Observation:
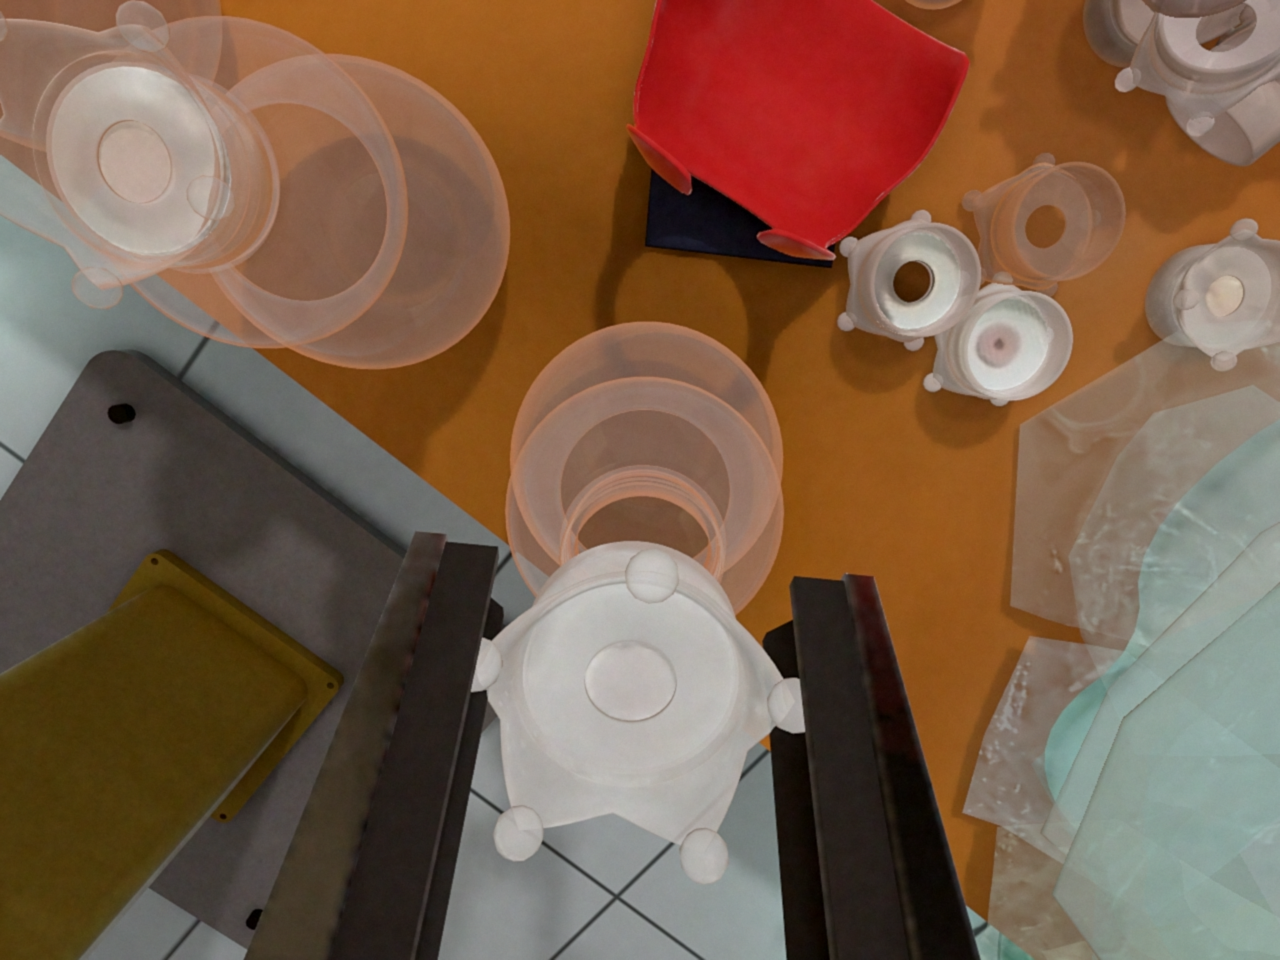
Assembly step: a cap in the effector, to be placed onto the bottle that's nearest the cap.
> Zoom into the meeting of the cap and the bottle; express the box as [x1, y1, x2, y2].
[440, 410, 820, 790]
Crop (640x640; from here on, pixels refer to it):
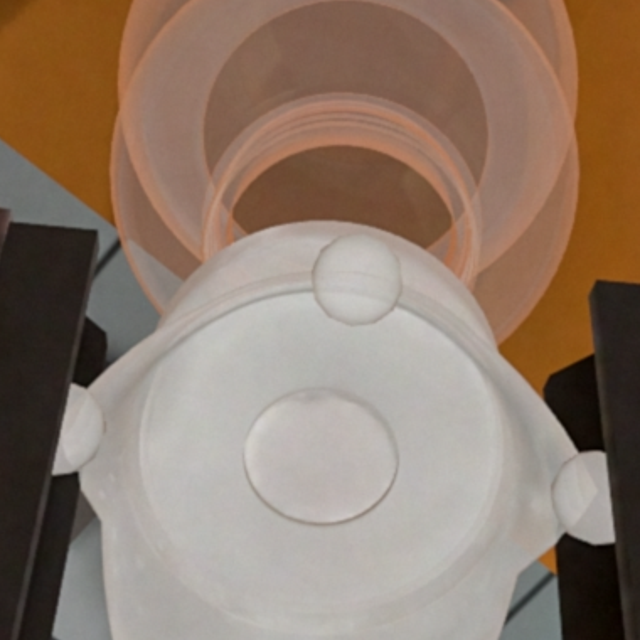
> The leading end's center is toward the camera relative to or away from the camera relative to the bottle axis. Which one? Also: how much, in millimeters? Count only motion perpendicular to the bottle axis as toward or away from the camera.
away, 3 mm
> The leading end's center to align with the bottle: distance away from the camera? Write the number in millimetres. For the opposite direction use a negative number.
-3
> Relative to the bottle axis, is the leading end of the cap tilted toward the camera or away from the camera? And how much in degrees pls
away, 1°
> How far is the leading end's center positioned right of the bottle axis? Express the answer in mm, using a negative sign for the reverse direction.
-1
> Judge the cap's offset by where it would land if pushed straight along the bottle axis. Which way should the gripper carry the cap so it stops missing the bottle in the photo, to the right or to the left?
It should carry it to the right.
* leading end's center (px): x=323, y=389
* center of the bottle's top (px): x=338, y=260
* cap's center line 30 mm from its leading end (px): x=317, y=550
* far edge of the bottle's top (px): x=331, y=385
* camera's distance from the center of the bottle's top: 16.0 cm
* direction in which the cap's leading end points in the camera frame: [0.01, -0.23, 0.97]
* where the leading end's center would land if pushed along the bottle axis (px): x=330, y=278
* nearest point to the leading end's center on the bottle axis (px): x=333, y=366
